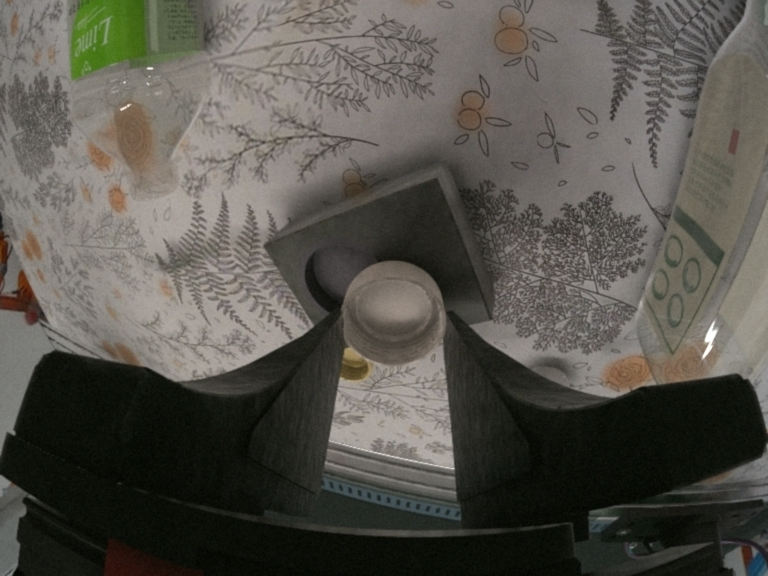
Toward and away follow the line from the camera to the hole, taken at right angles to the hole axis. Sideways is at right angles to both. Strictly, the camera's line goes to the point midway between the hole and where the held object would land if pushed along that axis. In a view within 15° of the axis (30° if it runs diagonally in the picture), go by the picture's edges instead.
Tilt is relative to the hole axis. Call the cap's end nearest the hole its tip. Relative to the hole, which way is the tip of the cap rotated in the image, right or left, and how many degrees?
Left, 9 degrees

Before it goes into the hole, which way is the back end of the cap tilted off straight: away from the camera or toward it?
The back end is tilted 12° toward the camera.

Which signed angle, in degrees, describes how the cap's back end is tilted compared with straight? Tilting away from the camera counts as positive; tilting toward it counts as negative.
-12°

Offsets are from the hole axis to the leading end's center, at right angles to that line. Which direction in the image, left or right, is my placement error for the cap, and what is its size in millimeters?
Right, 21.7 mm
